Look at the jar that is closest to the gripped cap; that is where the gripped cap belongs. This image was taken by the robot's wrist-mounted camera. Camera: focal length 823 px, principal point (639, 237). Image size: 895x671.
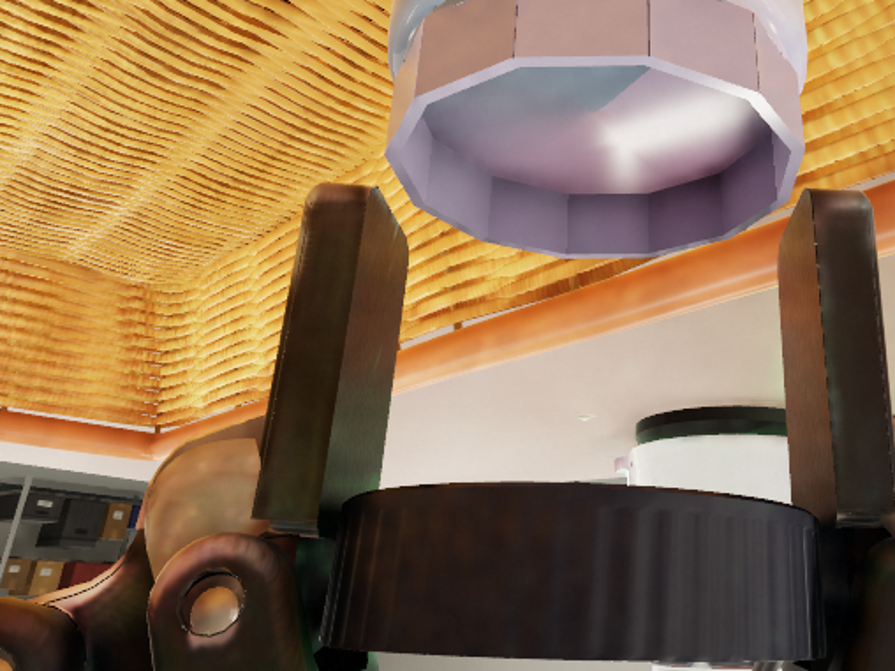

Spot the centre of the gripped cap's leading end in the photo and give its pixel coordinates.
(583, 515)

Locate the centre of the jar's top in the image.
(597, 180)

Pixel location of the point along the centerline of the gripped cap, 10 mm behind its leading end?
(578, 612)

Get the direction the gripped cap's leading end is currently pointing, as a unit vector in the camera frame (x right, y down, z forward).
[0.02, -0.91, 0.42]

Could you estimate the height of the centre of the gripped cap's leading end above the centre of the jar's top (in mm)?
33.9 mm

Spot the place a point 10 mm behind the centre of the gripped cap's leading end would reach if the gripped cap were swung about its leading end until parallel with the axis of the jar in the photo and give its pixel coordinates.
(581, 612)

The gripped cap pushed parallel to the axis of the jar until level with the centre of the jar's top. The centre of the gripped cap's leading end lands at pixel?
(591, 241)

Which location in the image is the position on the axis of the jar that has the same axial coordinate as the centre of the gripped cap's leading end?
(589, 495)

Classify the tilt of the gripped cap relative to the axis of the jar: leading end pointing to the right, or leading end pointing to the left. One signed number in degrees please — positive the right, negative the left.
1

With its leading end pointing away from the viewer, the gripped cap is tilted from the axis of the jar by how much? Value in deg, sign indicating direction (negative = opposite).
0

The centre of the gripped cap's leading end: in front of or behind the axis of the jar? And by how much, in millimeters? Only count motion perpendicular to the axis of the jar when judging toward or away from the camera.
Behind, 16.6 mm

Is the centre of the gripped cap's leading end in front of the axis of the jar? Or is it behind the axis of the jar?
Behind
